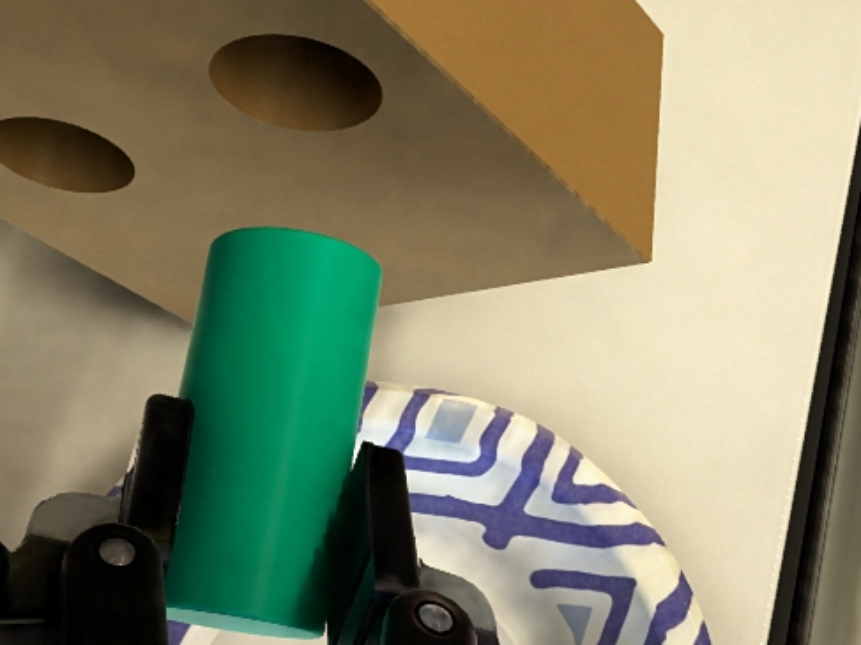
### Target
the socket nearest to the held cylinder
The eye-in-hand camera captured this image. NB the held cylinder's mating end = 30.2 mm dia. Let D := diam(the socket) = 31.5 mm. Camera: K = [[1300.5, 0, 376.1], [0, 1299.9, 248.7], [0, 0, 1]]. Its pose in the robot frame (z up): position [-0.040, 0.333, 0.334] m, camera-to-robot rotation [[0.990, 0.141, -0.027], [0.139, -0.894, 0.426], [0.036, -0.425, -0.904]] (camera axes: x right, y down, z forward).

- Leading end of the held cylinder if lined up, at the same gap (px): (264, 245)
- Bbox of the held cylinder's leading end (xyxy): [210, 225, 383, 290]
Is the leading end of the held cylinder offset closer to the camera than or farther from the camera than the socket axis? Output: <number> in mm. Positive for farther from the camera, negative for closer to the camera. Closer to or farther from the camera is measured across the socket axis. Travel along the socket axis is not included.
3
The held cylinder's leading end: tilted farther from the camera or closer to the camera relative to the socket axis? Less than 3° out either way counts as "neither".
Closer
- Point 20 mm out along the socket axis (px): (276, 182)
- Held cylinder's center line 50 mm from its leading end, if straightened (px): (244, 547)
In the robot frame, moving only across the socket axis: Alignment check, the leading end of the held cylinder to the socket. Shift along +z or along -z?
+z
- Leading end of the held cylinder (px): (296, 259)
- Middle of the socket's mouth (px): (295, 85)
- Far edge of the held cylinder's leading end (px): (290, 287)
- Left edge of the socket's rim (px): (208, 68)
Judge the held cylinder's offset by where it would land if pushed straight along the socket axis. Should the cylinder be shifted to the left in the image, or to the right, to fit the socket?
It should be shifted to the left.
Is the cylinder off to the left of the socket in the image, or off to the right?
It's off to the right.
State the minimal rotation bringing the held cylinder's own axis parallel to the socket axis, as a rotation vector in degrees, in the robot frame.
[-4, 0, 0]
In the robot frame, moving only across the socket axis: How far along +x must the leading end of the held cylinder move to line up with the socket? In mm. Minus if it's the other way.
-6
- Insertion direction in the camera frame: [0.14, -0.89, 0.43]
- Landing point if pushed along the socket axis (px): (326, 101)
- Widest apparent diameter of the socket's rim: 176 px
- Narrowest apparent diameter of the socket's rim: 92 px
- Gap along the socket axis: 32 mm
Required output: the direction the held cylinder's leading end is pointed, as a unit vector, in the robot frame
[0.00, 1.00, 0.07]
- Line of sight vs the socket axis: 58.3°
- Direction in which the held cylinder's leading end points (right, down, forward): [0.14, -0.92, 0.36]
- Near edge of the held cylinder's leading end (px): (304, 228)
